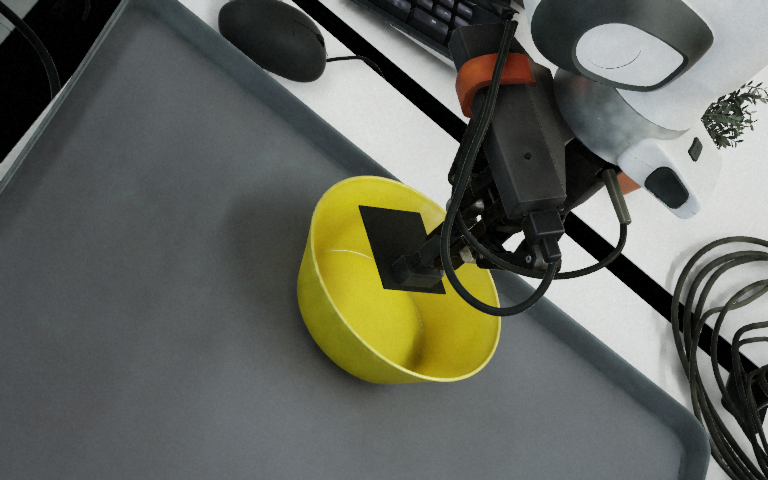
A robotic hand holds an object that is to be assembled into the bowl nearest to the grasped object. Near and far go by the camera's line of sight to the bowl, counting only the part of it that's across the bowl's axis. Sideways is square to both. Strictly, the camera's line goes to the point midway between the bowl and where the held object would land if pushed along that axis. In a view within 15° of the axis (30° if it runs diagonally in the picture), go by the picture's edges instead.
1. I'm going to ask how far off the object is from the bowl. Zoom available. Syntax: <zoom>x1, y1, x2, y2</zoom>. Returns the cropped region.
<zoom>150, 50, 580, 480</zoom>
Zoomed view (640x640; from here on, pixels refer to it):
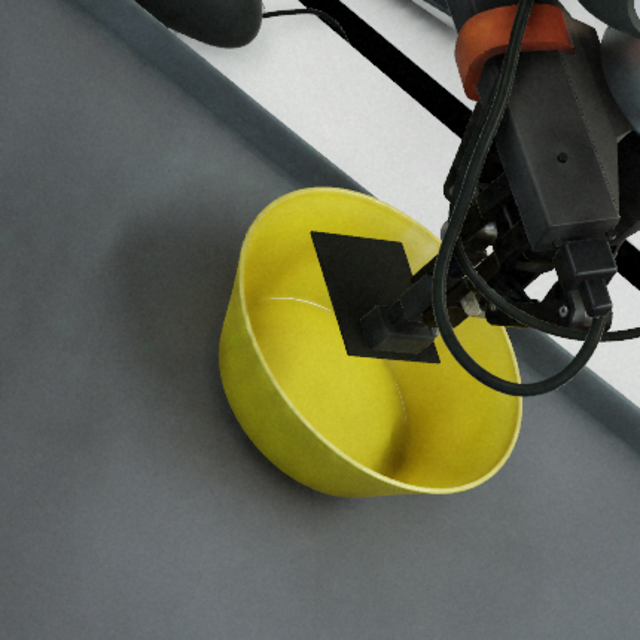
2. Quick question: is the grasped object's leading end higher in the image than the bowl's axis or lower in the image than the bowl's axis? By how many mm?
higher, 18 mm
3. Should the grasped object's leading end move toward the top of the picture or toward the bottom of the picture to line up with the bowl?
down
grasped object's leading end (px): [374, 298]
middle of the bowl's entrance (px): [384, 335]
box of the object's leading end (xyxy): [309, 232, 438, 364]
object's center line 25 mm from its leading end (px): [404, 273]
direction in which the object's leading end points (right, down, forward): [-0.59, 0.50, 0.63]
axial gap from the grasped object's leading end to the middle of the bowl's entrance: 9 mm
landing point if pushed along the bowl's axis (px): [363, 307]
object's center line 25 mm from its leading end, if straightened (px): [404, 273]
